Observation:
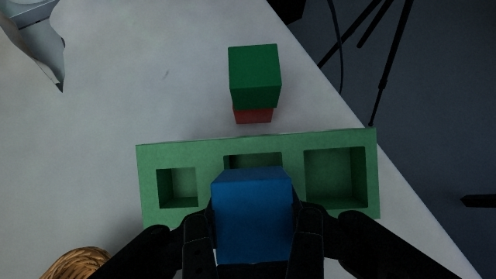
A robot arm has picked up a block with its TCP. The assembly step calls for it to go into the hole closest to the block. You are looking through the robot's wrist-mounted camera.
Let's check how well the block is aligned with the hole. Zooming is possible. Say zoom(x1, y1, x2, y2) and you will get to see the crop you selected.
zoom(170, 109, 340, 279)
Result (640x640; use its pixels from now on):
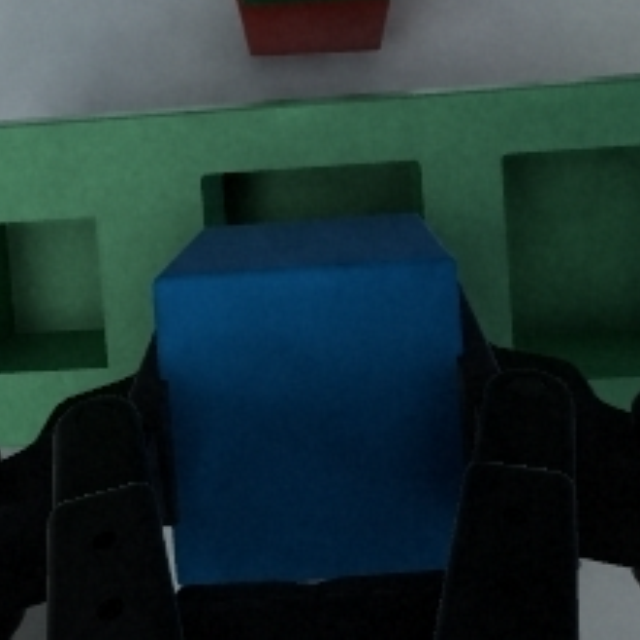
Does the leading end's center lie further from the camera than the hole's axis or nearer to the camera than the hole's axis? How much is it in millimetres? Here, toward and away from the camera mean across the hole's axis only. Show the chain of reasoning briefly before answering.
Leading end at (318, 331), hole at (317, 280)
Gap along the axis ≈ 2.9 mm
Pushed straight in, it lands at (318, 327)
Its miss has a component of 46.8 px further from the camera
Scale that way ≈ 4.38 px/mm
Offset = 46.8 / 4.38 = 10.7 mm
=> 10.7 mm further
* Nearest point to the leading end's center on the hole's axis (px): (317, 283)
